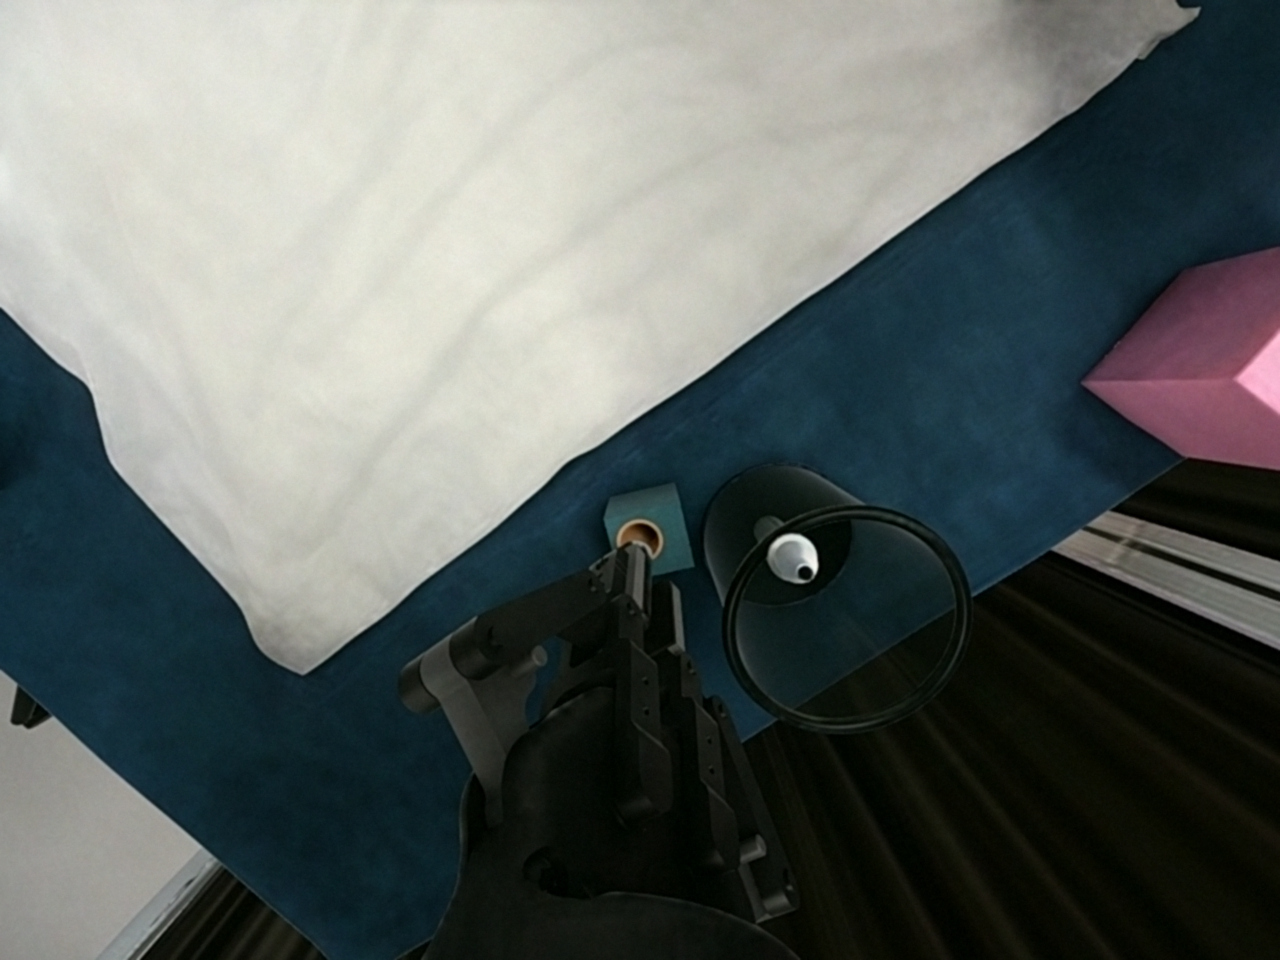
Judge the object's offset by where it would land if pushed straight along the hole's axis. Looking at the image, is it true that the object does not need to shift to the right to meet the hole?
No

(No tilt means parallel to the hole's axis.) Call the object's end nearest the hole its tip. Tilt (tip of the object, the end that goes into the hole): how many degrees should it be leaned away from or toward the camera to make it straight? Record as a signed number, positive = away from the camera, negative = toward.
14°

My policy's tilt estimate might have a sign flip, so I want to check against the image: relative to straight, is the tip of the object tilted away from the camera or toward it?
The tip is tilted toward the camera.

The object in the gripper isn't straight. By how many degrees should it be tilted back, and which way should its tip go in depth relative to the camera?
14°, tip away from the camera

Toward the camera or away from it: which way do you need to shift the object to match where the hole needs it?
Toward

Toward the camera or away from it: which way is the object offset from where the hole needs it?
Away
